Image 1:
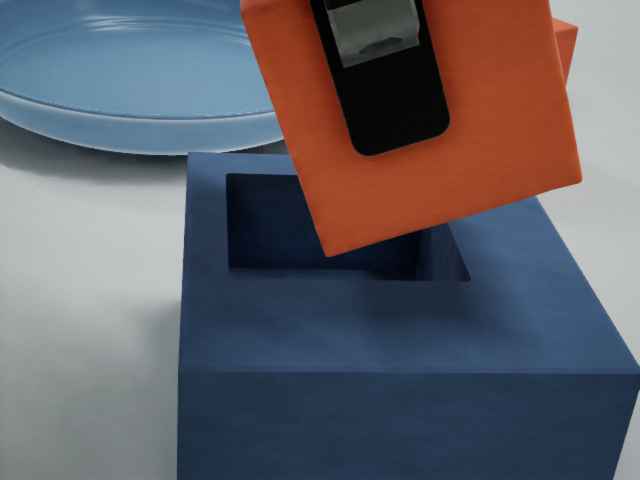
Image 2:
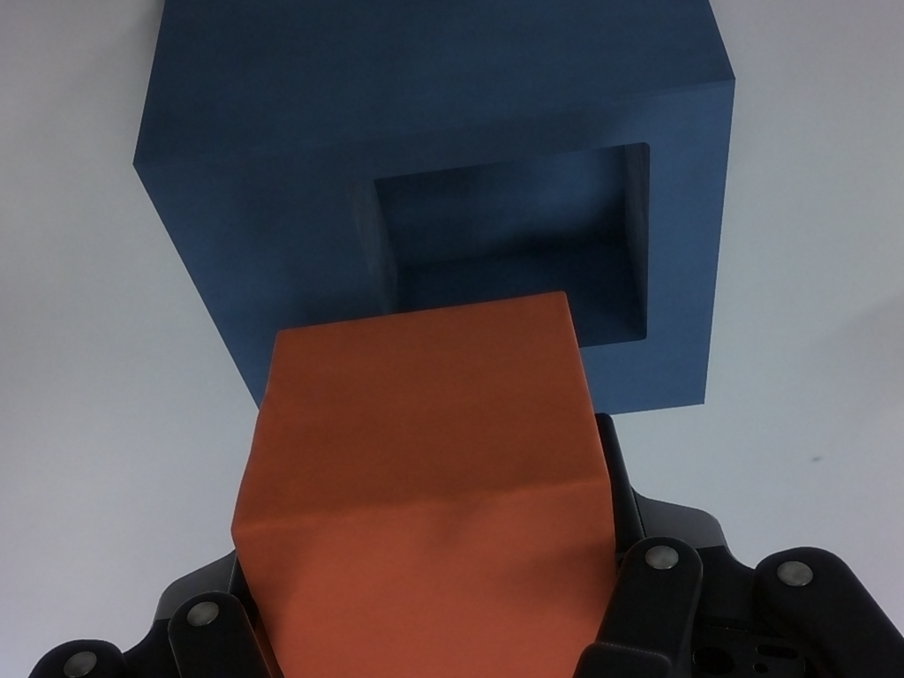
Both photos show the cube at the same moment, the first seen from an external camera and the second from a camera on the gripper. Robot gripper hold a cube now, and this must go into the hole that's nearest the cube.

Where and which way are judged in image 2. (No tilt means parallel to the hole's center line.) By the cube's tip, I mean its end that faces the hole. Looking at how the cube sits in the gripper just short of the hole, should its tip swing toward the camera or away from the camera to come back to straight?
Its tip should swing 20° toward the camera.
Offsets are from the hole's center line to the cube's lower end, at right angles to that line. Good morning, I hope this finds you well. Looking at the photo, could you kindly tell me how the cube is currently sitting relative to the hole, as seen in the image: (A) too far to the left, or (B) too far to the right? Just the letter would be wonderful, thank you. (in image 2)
A
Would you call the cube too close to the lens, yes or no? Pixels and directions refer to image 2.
No
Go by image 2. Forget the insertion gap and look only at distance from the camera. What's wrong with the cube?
Too far from the camera.
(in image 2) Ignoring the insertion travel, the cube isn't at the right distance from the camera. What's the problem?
It's too far from the camera.
